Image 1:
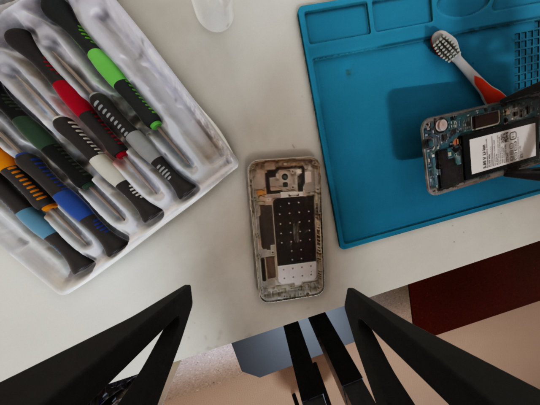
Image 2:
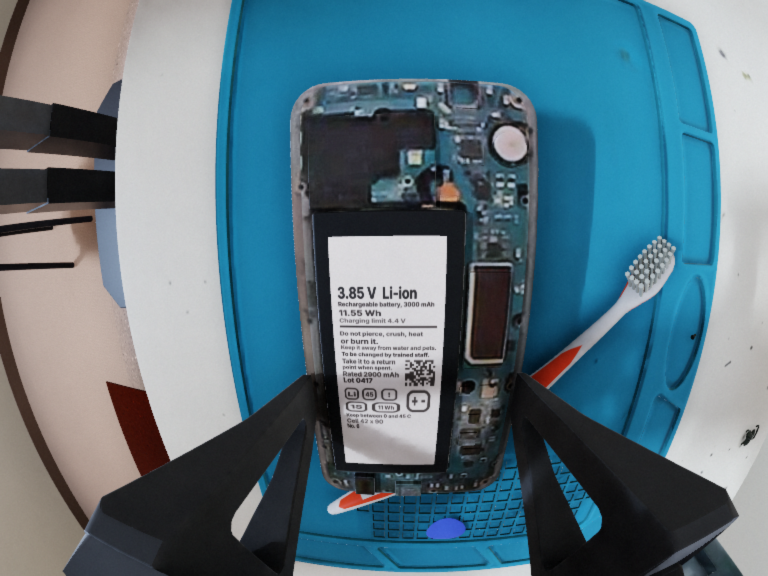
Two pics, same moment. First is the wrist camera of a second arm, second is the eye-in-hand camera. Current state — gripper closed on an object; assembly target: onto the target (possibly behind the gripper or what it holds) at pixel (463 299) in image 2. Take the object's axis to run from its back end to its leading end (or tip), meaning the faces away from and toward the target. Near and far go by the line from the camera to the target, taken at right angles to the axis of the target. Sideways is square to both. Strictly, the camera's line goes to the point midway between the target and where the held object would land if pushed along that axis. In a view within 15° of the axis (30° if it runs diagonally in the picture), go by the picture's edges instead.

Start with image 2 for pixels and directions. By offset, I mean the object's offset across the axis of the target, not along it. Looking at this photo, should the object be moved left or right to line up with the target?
It should be moved right.
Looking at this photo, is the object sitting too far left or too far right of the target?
It's sitting too far left.
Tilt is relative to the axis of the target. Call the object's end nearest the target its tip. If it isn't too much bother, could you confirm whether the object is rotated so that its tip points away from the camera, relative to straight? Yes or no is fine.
No
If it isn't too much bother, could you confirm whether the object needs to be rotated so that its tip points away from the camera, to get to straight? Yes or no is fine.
Yes
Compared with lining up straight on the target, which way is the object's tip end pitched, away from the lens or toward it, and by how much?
Toward the lens, 3.4°
